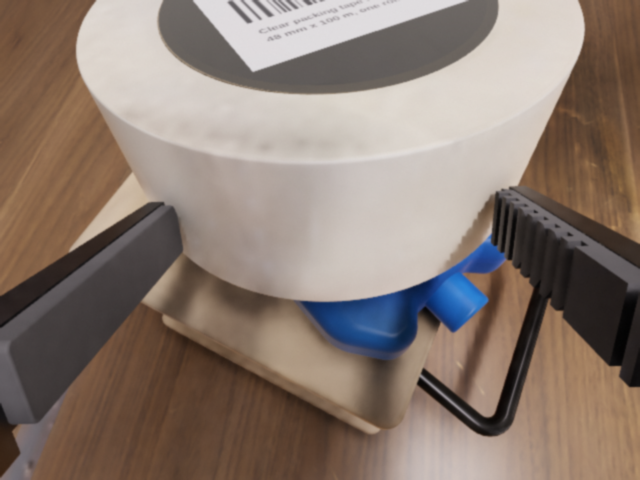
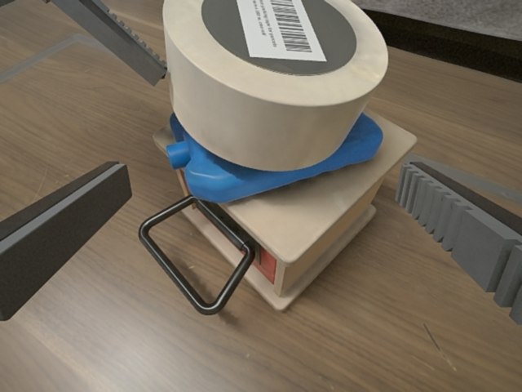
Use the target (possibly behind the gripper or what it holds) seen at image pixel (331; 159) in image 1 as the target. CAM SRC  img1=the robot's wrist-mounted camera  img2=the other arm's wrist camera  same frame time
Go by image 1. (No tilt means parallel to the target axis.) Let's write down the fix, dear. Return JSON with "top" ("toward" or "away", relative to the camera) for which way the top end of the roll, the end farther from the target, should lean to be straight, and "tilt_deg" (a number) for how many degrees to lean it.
{"top": "toward", "tilt_deg": 11.0}

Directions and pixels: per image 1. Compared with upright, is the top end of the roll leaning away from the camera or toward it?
away

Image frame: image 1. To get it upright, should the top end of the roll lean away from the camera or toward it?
toward

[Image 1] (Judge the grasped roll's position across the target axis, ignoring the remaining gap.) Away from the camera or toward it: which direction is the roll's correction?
Away from the camera.

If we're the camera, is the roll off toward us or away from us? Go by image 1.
toward us
